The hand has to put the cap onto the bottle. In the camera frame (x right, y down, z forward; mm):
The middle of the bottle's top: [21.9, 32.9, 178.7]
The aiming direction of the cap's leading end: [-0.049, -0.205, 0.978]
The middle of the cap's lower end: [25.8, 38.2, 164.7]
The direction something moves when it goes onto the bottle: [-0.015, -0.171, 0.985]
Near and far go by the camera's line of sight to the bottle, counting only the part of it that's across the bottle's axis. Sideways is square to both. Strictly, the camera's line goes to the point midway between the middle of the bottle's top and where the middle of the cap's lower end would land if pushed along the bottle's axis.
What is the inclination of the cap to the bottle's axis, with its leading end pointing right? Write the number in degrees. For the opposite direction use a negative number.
-1
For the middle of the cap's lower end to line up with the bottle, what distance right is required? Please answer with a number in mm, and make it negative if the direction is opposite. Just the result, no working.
-2.3
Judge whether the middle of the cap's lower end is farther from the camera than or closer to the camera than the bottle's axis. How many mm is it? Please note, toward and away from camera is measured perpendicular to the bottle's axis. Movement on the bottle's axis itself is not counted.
Farther, 4.1 mm
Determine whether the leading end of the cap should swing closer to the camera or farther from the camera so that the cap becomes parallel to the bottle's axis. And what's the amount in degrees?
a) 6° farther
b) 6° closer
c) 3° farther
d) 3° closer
c
